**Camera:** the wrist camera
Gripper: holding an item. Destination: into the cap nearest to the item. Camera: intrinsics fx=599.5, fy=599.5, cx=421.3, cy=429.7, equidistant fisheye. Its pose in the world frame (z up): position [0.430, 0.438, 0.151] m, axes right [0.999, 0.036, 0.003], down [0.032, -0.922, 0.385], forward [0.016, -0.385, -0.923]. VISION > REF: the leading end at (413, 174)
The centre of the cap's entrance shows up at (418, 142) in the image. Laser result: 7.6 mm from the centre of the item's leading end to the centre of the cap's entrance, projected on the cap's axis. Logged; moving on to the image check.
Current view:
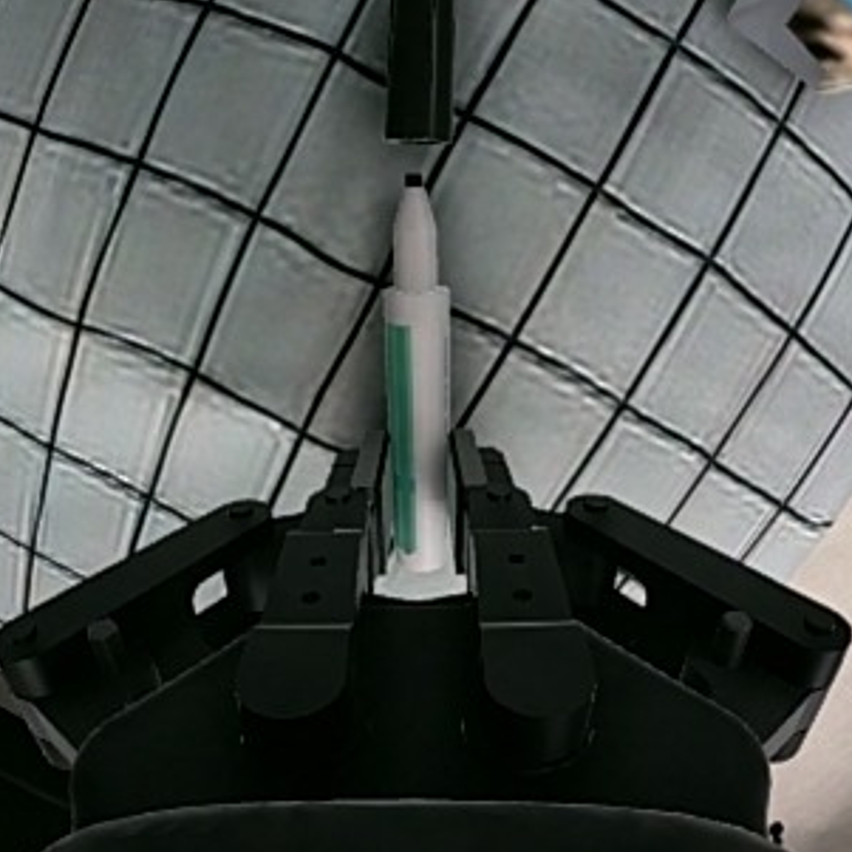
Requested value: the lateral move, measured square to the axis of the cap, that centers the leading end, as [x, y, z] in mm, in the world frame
[0.8, 0.0, 0.1]
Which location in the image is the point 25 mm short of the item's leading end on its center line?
(415, 279)
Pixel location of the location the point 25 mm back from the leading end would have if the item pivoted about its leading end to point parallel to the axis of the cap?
(410, 279)
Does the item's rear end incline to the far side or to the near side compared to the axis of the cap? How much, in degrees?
1.1° to the near side
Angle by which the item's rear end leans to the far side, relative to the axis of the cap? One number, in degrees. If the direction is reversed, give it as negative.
-1.1
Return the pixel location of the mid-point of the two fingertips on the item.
(420, 474)
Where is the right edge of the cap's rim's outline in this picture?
(440, 143)
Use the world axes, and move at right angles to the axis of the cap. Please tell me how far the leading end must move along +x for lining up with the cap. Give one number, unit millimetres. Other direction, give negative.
0.8
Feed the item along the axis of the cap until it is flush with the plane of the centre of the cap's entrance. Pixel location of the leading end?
(414, 142)
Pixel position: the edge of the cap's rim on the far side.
(418, 144)
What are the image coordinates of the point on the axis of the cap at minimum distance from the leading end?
(417, 174)
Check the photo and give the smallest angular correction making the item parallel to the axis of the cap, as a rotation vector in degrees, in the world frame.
[1, 0, -3]
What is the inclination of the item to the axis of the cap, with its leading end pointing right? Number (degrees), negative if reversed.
-3.1
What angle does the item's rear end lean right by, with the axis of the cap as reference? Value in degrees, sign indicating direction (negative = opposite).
3.1
